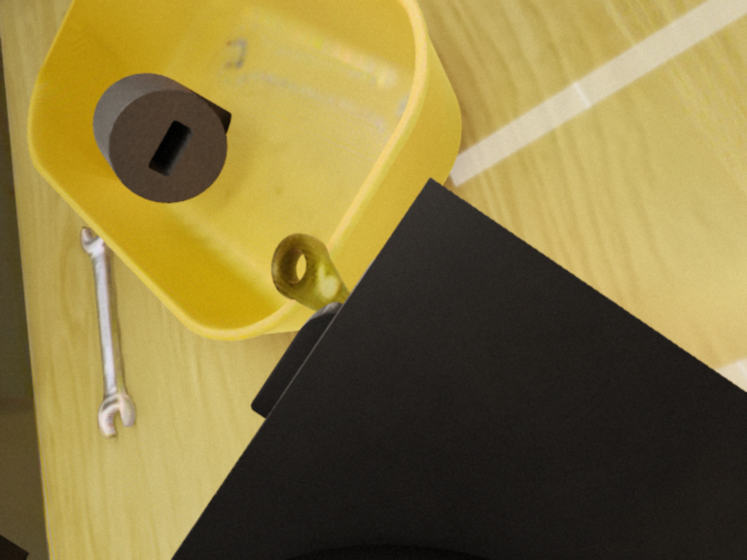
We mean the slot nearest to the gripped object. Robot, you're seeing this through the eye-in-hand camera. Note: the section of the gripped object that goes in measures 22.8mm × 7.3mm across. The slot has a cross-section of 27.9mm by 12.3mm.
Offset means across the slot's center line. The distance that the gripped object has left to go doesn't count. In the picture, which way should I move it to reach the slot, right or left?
left

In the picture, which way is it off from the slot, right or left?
right

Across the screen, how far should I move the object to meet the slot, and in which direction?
3 mm to the left

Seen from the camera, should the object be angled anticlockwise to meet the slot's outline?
No

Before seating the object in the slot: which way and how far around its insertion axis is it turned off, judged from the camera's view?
counterclockwise 9°

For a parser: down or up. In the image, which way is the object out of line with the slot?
up

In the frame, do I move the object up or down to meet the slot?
down

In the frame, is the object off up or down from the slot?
up

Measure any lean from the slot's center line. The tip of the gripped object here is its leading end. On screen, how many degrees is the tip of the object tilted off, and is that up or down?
10°, up

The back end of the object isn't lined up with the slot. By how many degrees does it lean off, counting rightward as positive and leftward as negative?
+7°

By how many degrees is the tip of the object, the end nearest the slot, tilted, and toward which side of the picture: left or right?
7° to the left

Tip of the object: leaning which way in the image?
Left
